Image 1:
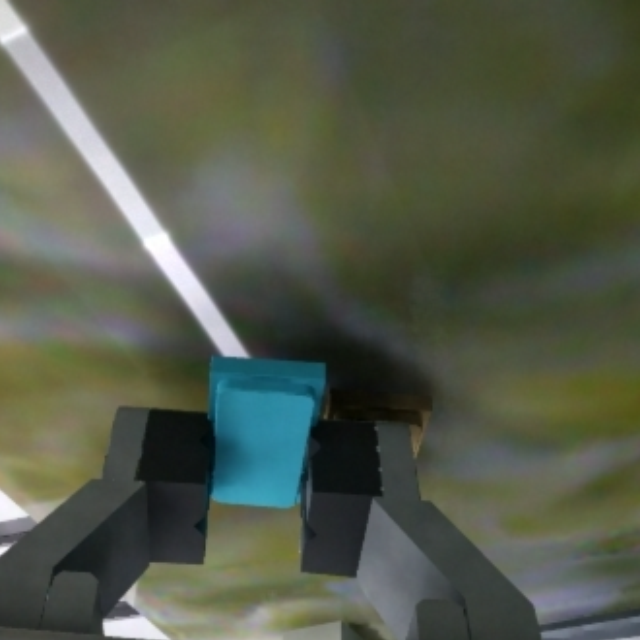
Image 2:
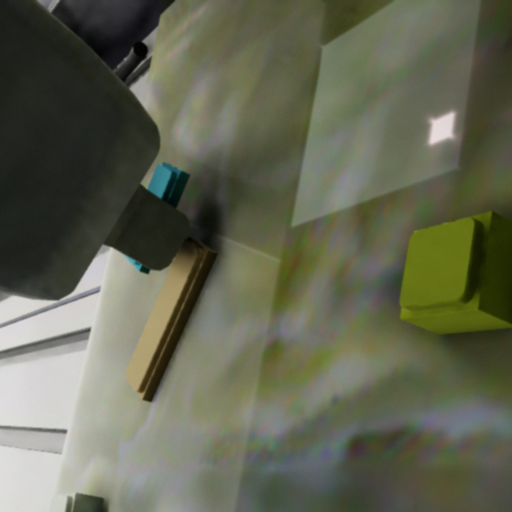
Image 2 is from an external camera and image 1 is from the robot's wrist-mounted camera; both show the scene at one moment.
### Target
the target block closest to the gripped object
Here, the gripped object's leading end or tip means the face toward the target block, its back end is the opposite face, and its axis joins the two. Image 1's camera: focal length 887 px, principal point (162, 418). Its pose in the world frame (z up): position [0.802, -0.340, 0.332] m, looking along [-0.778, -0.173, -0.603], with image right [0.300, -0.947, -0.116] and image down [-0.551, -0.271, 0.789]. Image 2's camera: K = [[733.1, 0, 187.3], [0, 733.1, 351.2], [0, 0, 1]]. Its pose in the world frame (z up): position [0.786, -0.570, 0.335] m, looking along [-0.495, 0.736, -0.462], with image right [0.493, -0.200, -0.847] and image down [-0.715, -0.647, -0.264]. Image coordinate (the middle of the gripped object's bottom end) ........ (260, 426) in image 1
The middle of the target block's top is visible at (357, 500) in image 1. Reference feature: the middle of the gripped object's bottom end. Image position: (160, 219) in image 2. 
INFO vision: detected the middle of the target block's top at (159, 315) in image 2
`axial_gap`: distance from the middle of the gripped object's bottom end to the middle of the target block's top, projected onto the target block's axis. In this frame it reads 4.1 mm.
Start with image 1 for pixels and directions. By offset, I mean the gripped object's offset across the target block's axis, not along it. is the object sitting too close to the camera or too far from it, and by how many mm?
too close to the camera, 26.1 mm
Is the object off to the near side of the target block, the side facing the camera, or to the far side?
near
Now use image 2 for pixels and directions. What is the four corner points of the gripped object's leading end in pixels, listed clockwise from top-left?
(172, 165), (190, 174), (148, 274), (133, 259)
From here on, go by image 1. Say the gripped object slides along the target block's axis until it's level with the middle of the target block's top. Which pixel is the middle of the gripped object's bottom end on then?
(261, 405)
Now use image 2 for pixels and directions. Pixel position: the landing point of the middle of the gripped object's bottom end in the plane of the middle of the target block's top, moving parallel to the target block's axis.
(172, 224)
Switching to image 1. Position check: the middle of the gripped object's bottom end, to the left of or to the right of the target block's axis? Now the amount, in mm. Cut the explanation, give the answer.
Left, 15.9 mm
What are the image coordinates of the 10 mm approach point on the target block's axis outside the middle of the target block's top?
(358, 550)
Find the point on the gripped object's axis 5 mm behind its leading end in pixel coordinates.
(259, 453)
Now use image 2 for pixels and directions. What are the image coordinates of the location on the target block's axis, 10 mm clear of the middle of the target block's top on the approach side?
(129, 305)
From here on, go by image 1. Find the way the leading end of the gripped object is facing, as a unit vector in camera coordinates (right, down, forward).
[0.10, -0.80, 0.60]
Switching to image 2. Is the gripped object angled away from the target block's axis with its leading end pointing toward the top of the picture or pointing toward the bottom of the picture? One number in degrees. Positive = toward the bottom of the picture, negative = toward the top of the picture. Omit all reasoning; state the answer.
-1
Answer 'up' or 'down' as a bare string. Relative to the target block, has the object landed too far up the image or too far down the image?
up
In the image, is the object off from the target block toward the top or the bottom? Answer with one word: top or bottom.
top
